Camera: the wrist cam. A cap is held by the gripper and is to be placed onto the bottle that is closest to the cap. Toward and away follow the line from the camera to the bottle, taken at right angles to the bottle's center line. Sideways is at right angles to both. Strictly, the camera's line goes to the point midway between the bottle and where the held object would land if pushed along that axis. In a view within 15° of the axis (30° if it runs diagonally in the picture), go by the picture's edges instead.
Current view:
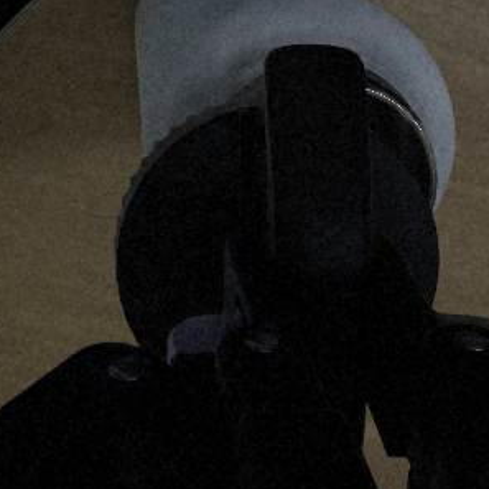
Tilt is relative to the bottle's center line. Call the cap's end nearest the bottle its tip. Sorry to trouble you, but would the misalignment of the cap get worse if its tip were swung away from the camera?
Yes
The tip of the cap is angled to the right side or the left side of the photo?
It is angled to the left side.
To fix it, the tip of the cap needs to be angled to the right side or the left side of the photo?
It needs to be angled to the right side.
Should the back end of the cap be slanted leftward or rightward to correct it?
It should be slanted leftward.
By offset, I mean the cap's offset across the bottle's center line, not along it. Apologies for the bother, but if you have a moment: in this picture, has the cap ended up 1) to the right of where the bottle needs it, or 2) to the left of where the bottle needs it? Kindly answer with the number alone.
2
